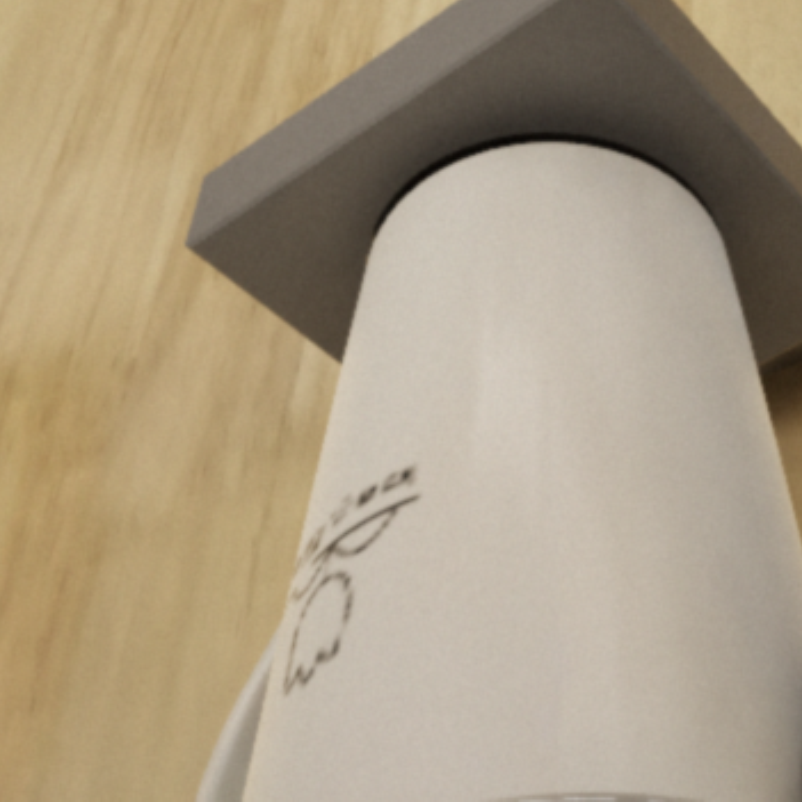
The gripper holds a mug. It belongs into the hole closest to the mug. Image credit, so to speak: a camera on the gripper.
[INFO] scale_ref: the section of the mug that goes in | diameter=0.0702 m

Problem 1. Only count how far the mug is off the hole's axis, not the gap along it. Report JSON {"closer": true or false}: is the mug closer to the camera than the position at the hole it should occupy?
{"closer": true}

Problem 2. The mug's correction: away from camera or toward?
Away from the camera.

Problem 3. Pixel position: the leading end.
(549, 274)

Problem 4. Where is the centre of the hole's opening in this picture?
(547, 274)

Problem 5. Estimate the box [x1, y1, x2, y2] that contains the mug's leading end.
[374, 137, 721, 392]

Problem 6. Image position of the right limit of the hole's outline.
(724, 271)

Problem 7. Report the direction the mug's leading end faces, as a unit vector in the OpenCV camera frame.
[-0.08, -0.61, 0.79]

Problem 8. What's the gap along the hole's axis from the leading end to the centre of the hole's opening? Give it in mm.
8 mm

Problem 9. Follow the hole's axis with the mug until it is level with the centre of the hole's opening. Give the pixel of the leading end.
(549, 245)
